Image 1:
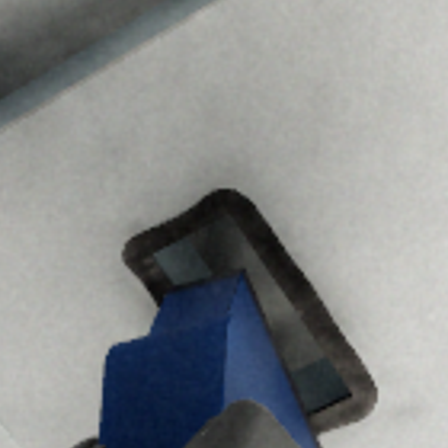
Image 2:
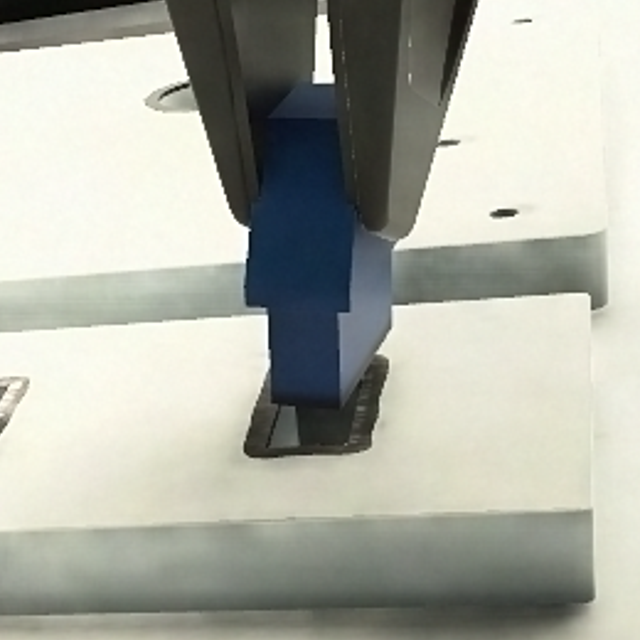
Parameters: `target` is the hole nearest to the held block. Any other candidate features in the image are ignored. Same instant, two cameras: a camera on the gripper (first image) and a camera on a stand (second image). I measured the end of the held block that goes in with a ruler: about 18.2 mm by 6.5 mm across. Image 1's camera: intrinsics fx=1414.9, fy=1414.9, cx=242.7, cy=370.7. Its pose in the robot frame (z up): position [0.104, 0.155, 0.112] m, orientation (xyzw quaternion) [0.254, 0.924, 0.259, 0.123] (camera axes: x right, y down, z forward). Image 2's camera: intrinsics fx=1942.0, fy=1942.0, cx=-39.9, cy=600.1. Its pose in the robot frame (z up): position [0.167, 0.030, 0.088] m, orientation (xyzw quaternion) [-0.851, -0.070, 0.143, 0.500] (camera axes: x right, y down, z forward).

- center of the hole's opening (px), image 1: [254, 327]
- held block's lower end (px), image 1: [248, 374]
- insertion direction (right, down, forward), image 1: [0.10, -0.54, 0.84]
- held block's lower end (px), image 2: [333, 364]
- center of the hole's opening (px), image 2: [318, 403]
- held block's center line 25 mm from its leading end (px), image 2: [325, 104]
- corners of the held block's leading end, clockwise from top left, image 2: [327, 322], [393, 326], [340, 410], [271, 404]
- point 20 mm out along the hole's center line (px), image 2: [298, 197]
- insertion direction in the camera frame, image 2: [0.17, 0.87, 0.46]
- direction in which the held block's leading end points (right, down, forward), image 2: [0.13, 0.85, 0.52]
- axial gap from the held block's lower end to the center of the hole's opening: 3 mm
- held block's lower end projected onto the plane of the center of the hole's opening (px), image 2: [336, 393]
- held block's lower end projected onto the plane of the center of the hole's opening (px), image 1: [252, 354]
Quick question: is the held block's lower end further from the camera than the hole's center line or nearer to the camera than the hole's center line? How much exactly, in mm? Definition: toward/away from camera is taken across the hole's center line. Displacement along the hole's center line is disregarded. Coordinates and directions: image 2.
further, 2 mm
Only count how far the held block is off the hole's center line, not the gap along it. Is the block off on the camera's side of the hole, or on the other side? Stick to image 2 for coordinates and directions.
the other side
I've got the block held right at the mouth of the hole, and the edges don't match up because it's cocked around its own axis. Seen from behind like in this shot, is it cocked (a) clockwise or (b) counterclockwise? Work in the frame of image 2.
a
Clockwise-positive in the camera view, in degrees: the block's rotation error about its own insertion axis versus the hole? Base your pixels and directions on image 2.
10.4°
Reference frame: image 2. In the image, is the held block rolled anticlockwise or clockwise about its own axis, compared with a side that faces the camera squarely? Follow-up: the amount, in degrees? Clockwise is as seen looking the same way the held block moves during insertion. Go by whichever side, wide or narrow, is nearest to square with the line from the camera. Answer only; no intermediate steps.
clockwise, 16.8°
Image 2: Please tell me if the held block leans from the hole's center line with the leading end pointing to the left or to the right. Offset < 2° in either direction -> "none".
left
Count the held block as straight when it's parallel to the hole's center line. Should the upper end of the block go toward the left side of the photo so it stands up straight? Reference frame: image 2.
Yes
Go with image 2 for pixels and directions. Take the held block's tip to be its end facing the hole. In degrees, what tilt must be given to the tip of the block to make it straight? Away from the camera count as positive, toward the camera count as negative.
-3.3°
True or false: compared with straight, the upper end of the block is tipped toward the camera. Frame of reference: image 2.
True
